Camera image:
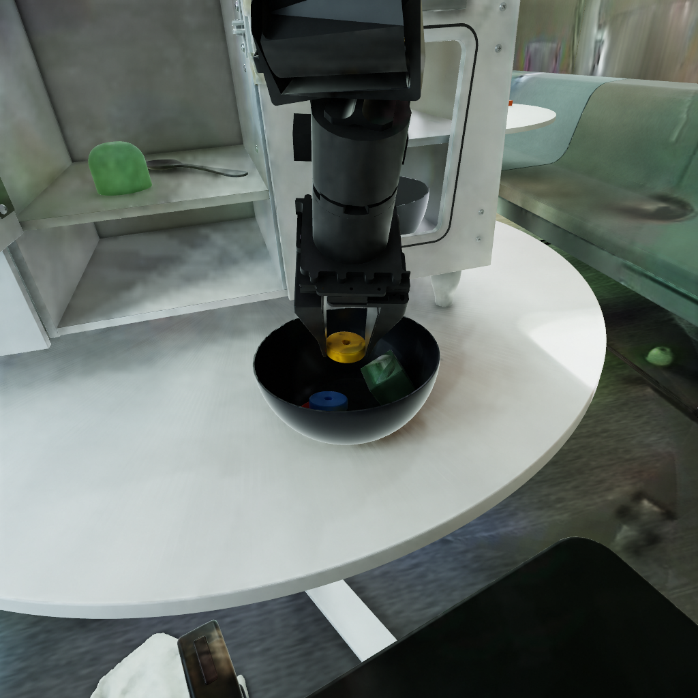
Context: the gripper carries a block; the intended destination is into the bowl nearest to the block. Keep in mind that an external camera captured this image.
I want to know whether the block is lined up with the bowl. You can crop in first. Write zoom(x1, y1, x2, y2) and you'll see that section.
zoom(180, 210, 550, 580)
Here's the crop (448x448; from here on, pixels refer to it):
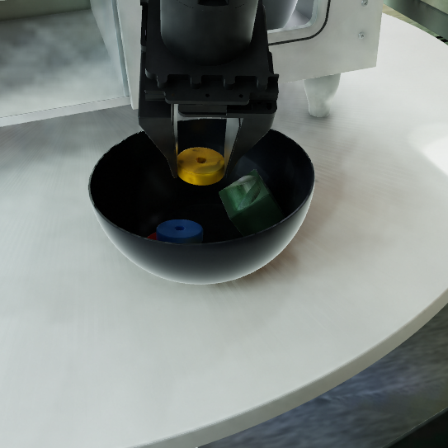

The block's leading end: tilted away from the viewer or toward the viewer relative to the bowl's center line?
away

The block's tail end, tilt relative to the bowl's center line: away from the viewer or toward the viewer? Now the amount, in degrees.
3° toward

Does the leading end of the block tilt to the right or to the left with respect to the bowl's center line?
left

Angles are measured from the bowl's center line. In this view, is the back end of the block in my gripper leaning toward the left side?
No

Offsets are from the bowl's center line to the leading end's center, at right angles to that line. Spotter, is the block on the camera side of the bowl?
Yes

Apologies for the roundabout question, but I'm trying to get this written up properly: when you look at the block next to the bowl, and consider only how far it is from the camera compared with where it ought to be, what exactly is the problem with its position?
It's too close to the camera
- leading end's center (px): (200, 171)
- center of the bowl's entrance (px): (200, 171)
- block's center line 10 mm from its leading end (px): (201, 160)
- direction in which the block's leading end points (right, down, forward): [-0.07, 0.81, 0.58]
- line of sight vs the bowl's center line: 57°
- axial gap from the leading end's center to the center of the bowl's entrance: 5.3 mm
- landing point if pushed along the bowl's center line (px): (200, 177)
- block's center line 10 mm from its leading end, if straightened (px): (199, 160)
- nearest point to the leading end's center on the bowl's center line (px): (200, 165)
